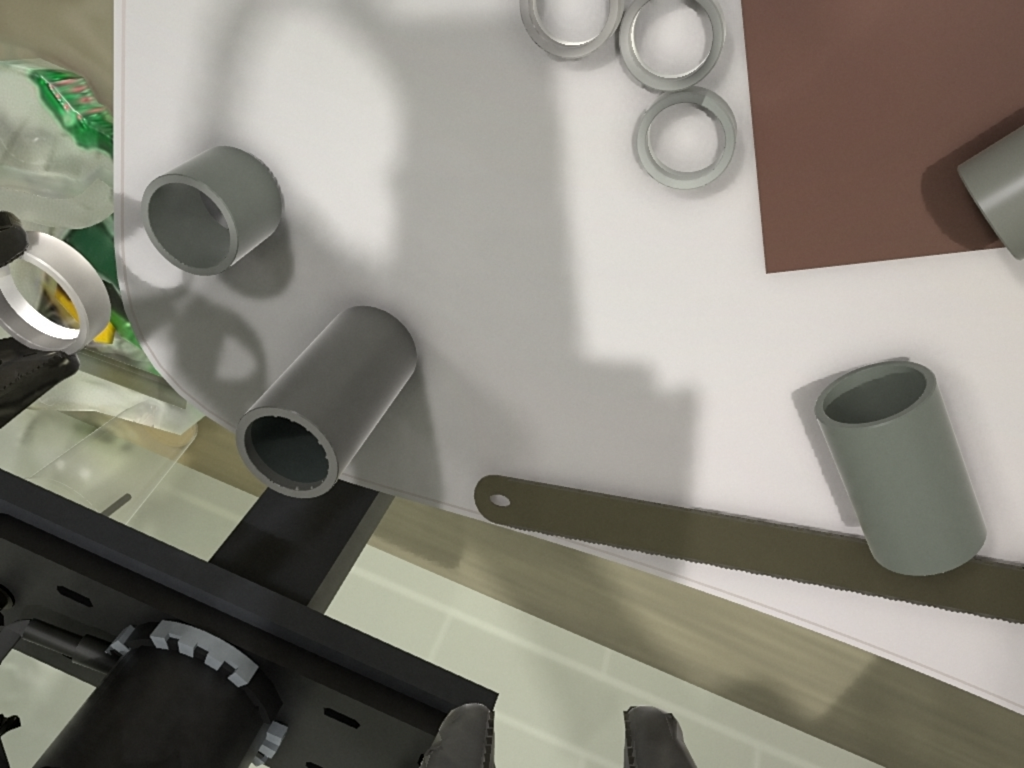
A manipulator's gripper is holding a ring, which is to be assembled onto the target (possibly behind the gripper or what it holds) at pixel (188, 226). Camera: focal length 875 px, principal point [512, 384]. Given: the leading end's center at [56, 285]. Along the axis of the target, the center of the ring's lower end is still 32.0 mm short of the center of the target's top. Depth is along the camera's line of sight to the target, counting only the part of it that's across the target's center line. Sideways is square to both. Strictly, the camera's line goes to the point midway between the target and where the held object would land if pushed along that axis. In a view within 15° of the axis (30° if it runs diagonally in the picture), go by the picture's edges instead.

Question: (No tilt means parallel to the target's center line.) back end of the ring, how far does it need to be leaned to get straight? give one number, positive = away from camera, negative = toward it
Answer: -2.0°
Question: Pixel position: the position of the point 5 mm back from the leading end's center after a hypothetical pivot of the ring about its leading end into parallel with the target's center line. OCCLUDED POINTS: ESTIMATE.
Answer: [39, 296]
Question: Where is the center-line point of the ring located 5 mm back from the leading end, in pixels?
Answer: [40, 297]
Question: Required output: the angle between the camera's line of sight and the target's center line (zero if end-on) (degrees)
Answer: 42.2
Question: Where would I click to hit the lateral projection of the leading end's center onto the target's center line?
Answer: [101, 284]
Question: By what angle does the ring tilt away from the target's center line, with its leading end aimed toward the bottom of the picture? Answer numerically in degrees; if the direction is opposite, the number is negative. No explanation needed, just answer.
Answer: -3.5
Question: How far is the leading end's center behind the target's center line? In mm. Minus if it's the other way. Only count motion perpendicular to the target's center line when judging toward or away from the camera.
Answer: 11.0
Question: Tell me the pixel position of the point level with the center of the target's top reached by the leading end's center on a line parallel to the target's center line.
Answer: [147, 228]
